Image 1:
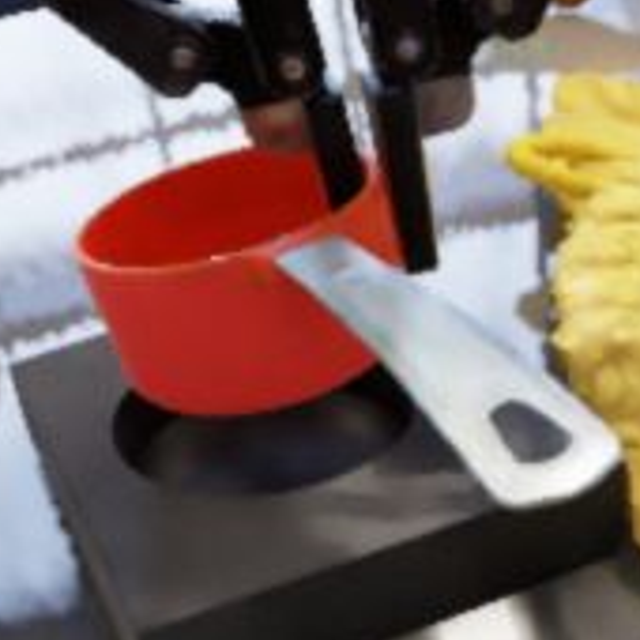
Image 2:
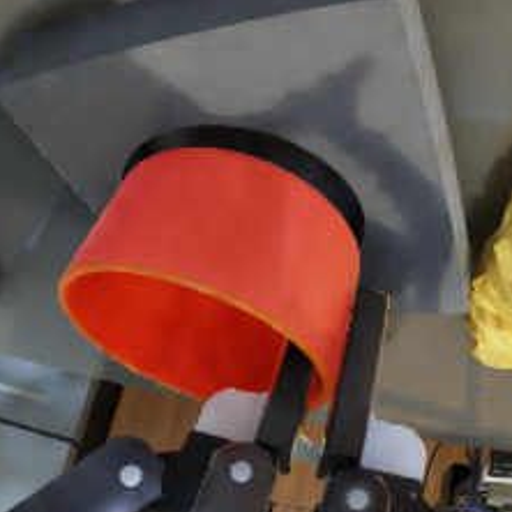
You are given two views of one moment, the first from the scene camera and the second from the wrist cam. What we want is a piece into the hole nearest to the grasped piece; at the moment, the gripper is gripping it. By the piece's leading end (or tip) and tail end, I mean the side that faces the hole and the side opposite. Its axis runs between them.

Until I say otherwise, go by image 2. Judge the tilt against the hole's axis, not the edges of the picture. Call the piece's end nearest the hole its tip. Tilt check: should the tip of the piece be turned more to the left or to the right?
left
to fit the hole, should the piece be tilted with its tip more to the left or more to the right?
left
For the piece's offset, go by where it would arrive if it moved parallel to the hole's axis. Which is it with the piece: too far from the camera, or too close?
Too close to the camera, 8 mm.
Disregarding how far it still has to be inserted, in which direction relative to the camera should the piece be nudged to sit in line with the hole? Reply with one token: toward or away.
away
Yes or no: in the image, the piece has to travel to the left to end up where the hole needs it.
Yes
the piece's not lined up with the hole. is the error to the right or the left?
to the right
